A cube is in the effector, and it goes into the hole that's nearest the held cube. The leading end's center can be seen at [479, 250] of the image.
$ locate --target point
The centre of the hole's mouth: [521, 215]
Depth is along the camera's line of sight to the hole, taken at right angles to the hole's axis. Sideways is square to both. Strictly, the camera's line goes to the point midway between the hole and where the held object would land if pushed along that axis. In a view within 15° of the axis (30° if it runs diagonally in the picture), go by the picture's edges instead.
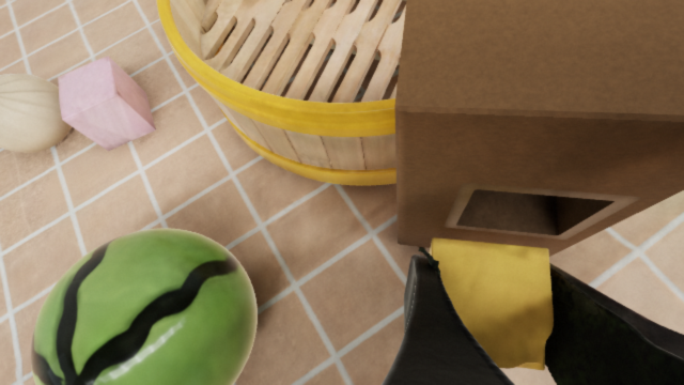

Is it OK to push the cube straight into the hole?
Not yet. Swing the cube's rear end 3.7° closer to the camera, pivoting on its leading end. Twist it 2.4° clockwise, as seen from its rear end. Move the cube 13.3 mm right and 8.4 mm closer to the camera. Then push it straight in.

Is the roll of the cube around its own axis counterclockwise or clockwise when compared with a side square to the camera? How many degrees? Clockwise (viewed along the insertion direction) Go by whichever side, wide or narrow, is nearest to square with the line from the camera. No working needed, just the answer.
9.0° clockwise

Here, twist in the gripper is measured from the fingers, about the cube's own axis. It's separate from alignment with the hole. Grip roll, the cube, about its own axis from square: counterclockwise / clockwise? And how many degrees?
12.5° counterclockwise
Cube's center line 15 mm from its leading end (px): [478, 294]
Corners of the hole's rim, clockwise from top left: [474, 189], [617, 200], [558, 235], [455, 225]
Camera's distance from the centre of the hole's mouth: 12.8 cm
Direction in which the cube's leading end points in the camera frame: [0.13, -0.95, 0.29]
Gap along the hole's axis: 10.7 mm
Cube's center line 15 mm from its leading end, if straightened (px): [478, 294]
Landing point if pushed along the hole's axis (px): [479, 222]
